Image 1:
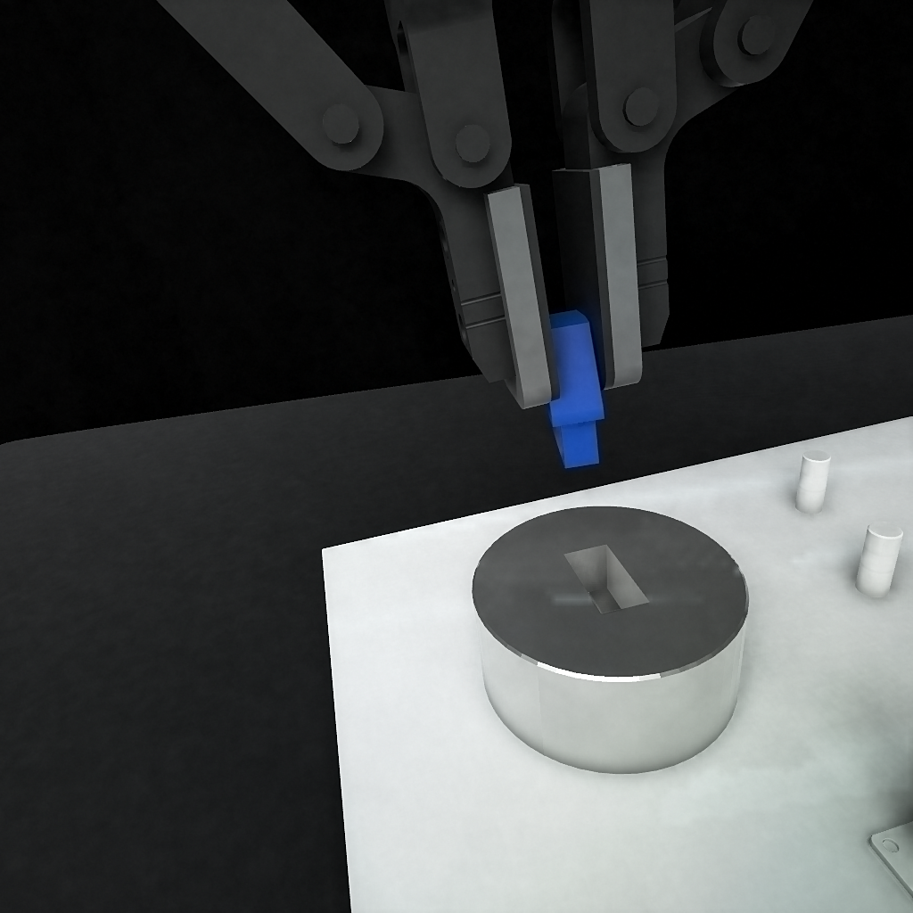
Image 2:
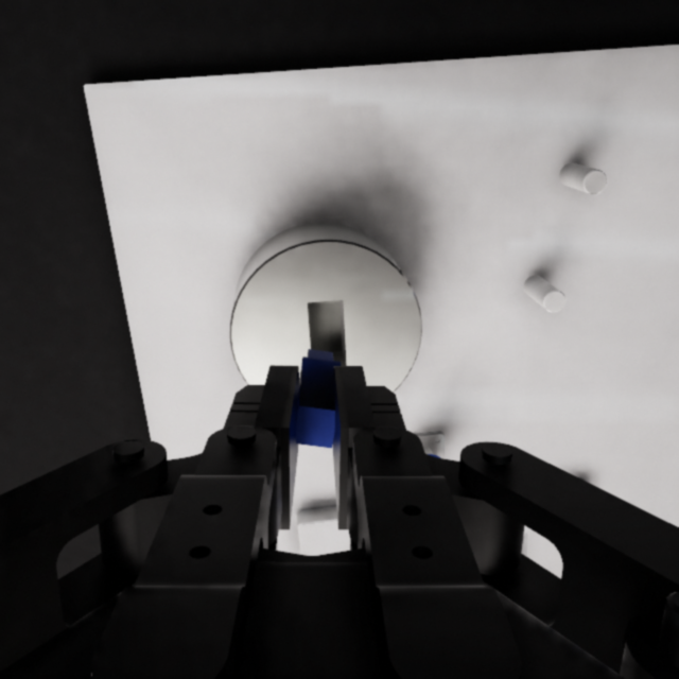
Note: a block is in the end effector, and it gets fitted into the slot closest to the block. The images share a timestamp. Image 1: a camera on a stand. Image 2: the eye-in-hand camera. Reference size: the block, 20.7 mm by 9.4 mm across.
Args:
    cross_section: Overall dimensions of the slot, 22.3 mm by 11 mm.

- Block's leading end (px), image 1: (574, 445)
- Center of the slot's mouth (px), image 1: (604, 576)
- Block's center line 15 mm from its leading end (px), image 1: (566, 375)
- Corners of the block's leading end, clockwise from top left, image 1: (552, 429), (582, 424), (599, 463), (565, 468)
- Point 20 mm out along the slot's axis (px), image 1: (603, 502)
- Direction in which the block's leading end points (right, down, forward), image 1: [0.18, 0.88, 0.44]
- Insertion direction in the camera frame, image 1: [0.11, 0.88, 0.46]
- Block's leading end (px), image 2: (315, 382)
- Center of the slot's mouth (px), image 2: (327, 335)
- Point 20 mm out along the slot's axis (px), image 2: (332, 360)
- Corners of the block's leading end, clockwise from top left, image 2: (308, 348), (333, 352), (322, 414), (298, 411)
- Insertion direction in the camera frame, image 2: [-0.10, -0.36, 0.93]
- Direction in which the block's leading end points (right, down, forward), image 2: [-0.04, -0.33, 0.94]
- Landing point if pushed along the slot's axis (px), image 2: (308, 335)
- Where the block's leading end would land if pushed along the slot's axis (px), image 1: (579, 581)

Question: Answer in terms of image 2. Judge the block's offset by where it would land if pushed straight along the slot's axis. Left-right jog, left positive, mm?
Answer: -5.8 mm

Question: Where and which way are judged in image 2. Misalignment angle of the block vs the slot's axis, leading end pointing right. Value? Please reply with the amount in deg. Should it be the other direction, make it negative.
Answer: 3.2

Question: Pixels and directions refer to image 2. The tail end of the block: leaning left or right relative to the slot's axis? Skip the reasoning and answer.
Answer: Left

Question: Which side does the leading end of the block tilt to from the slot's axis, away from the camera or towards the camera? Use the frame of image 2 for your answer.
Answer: Away

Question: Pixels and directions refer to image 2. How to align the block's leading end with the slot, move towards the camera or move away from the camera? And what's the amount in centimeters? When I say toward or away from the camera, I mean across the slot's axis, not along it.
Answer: 0.10 cm away

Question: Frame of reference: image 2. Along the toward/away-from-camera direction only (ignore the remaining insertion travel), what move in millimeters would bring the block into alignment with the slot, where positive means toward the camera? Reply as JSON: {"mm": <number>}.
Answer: {"mm": -1.0}

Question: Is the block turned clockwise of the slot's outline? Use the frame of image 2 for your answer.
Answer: Yes.

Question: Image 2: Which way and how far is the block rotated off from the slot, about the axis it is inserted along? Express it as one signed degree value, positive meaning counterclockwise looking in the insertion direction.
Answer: -12.2°

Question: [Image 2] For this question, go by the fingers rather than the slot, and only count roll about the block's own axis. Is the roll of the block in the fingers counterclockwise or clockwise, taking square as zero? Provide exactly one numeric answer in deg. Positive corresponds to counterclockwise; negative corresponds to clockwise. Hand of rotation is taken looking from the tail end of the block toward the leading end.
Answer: -8.0
